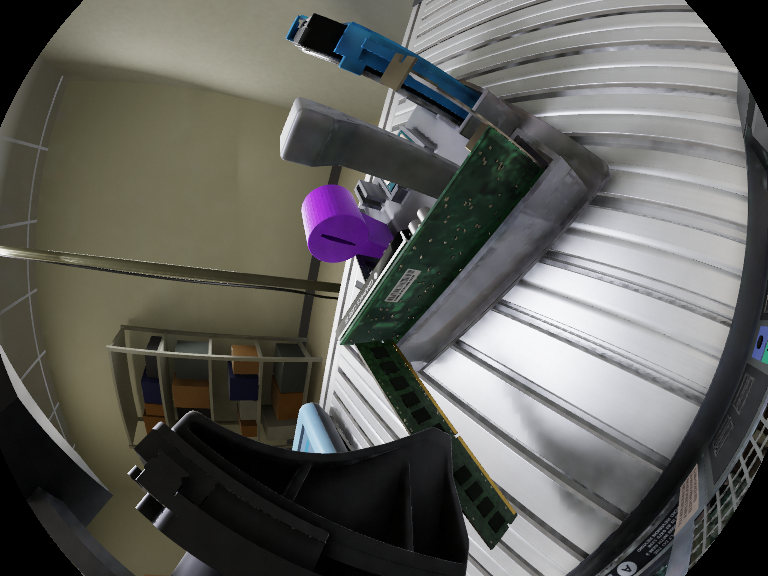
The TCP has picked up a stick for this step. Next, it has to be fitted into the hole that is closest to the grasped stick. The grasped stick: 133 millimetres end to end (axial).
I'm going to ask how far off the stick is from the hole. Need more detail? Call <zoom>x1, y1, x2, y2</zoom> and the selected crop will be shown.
<zoom>220, 210, 570, 560</zoom>
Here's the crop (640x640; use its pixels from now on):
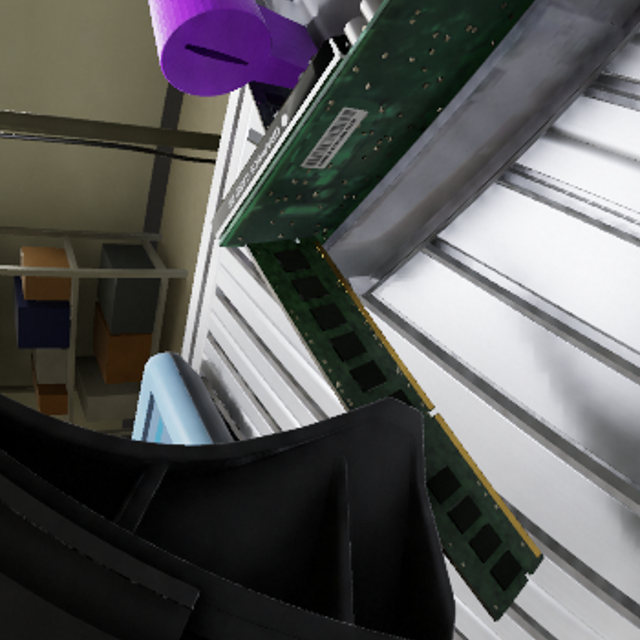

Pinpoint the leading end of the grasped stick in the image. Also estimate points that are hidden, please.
(281, 241)

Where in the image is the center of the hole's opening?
(217, 55)

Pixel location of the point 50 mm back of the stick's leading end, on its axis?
(365, 368)

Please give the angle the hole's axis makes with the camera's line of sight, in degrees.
41°

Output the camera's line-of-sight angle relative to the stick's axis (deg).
65°

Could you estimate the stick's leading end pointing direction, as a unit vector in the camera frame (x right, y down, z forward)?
[-0.50, -0.68, 0.54]

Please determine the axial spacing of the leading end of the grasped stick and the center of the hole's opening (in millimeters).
95 mm

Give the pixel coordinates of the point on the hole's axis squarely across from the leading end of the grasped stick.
(279, 241)

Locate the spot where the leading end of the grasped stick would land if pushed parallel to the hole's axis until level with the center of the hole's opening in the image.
(219, 55)

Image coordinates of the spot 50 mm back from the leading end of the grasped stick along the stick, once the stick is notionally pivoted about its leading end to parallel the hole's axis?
(333, 383)

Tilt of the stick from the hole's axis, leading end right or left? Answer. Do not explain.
left

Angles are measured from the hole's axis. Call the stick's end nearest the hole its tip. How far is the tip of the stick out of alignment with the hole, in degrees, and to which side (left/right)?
12 degrees, left

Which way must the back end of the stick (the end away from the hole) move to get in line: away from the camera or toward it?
Toward it
